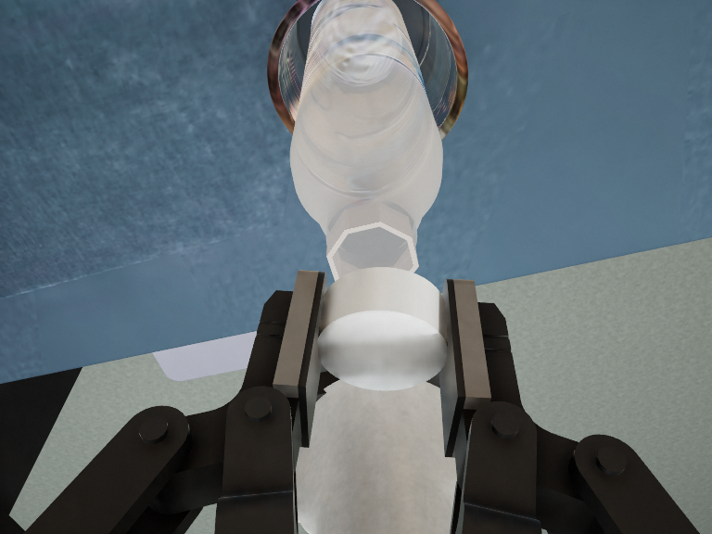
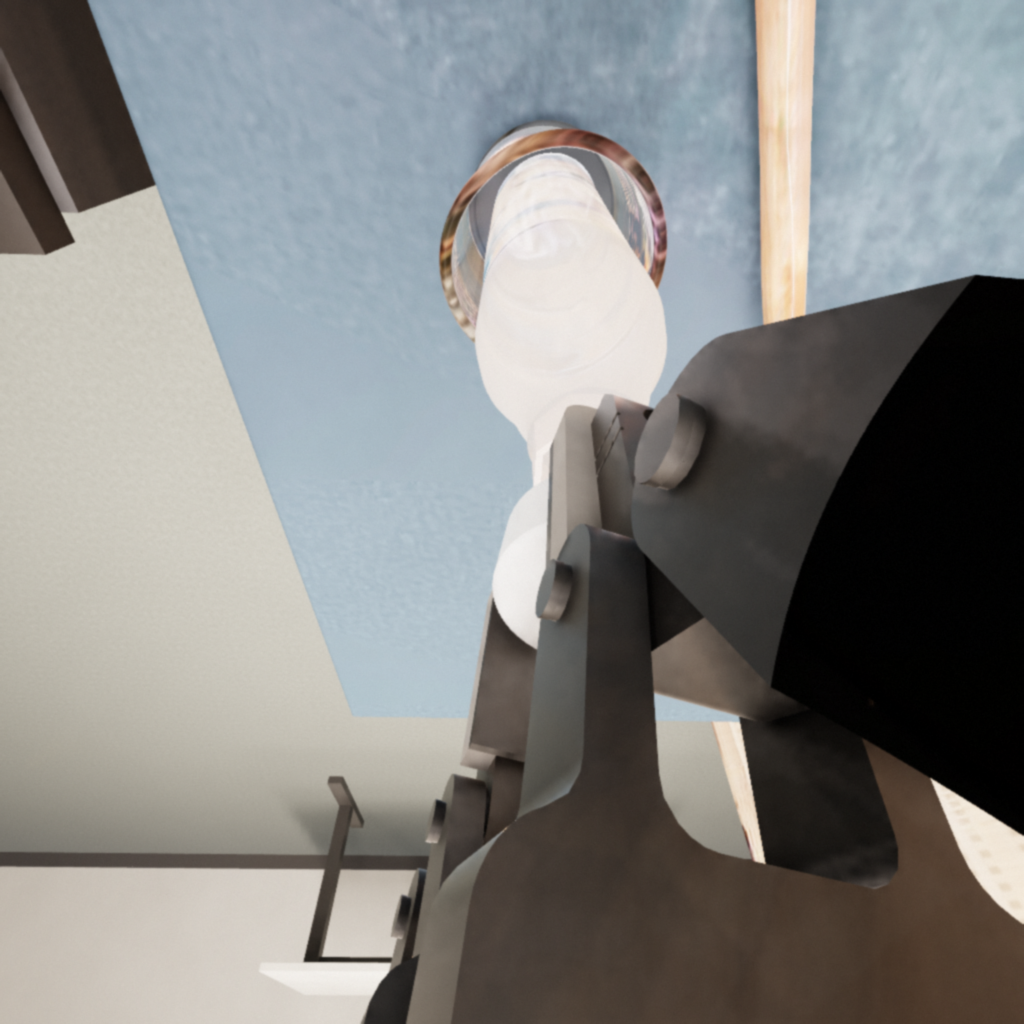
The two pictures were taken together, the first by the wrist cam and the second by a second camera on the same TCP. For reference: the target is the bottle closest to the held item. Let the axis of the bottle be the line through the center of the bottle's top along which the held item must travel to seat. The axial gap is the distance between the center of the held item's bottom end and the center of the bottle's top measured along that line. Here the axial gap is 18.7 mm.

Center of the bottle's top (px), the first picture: [373, 261]
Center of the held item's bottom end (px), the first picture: [383, 310]
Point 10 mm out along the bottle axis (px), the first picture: [374, 283]
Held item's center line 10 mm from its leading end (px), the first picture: [382, 342]
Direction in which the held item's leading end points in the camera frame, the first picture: [0.07, -0.71, 0.70]
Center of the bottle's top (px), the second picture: [593, 473]
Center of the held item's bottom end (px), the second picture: [592, 545]
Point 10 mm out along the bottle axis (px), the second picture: [599, 506]
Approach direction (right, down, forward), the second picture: [0.00, -0.66, 0.75]
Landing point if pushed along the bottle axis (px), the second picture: [581, 478]
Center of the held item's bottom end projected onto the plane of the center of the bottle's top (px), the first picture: [379, 266]
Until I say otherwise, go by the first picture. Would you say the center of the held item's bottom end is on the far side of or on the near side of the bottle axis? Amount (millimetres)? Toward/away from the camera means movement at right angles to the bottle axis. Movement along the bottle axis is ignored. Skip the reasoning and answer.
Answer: 1.9 mm to the far side
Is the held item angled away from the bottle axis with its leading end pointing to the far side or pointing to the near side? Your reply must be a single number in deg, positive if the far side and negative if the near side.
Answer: -10
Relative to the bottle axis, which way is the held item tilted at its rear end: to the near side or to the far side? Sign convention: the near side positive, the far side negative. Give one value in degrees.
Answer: -10
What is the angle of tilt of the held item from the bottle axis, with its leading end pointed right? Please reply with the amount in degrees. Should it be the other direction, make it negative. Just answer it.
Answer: 5
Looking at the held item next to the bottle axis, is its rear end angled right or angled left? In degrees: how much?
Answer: 5° left
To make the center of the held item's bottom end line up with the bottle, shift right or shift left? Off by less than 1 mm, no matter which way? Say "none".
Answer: Left
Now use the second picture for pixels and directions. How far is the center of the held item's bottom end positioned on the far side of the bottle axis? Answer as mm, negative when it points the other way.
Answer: 0.8
